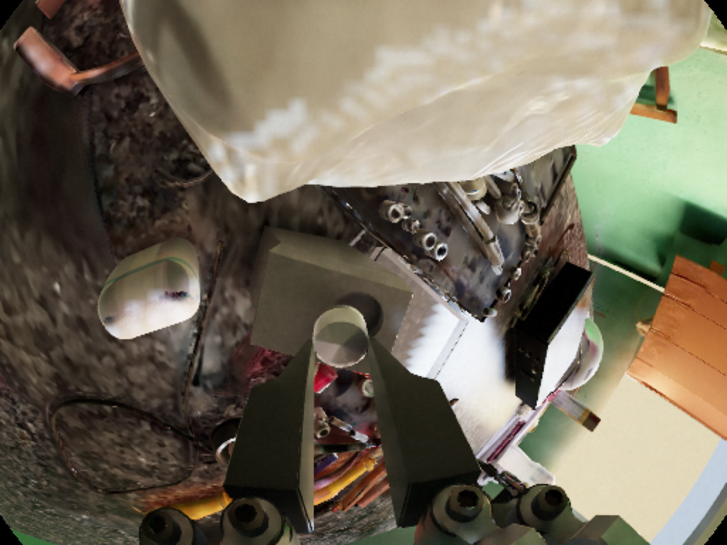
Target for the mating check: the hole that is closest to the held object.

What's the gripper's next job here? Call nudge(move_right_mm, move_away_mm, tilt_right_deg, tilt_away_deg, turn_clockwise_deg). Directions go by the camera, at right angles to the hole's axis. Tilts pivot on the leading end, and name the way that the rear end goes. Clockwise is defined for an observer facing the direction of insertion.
nudge(6.7, 4.7, -1, -4, 0)
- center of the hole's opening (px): [356, 318]
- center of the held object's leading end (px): [339, 327]
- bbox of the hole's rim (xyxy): [329, 292, 383, 342]
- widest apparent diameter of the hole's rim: 54 px
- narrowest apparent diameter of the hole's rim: 50 px
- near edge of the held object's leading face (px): [337, 303]
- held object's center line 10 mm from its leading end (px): [340, 341]
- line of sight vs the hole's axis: 22.2 degrees
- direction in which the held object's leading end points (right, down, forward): [-0.10, -0.30, 0.95]
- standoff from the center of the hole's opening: 18 mm
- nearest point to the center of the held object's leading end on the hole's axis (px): [359, 337]
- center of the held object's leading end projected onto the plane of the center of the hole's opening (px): [339, 309]
